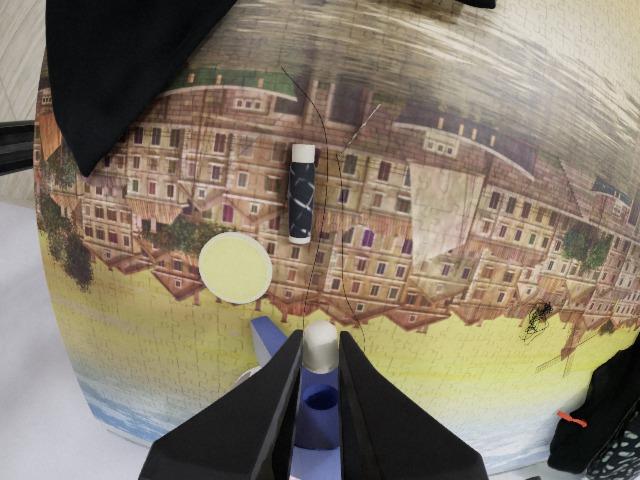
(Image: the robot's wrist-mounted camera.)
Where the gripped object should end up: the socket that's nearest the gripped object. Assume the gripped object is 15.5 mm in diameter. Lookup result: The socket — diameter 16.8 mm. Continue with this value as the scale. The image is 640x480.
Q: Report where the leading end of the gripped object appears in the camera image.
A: [320, 357]
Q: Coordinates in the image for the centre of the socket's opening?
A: [321, 396]
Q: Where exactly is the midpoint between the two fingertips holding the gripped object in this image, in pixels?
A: [321, 341]
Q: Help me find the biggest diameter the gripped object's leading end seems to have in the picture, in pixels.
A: 40
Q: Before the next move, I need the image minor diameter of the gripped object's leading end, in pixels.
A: 31
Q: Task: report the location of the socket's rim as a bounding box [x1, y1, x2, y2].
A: [303, 383, 339, 410]
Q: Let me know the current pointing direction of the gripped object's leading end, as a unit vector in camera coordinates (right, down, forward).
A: [0.01, 0.86, 0.51]
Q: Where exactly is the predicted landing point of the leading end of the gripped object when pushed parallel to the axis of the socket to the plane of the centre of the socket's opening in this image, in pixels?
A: [320, 404]
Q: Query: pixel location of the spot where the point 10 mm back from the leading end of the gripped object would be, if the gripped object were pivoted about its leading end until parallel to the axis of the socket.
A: [320, 338]
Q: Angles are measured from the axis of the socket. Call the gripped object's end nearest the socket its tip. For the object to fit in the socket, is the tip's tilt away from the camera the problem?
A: Yes
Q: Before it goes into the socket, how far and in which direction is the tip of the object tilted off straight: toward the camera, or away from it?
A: 11.6° away from the camera
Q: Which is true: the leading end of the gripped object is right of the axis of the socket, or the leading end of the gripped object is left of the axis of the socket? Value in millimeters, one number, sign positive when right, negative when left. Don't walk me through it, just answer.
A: 0
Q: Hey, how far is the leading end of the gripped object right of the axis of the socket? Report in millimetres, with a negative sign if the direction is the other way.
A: 0
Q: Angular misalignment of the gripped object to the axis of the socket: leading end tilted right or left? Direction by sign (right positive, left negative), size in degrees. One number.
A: +0.3
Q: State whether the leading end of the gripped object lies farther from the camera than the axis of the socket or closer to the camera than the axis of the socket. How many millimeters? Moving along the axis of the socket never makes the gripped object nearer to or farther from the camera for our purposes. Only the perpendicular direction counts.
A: 5 mm closer
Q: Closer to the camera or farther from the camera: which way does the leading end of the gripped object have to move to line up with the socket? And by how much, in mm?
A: 5 mm farther
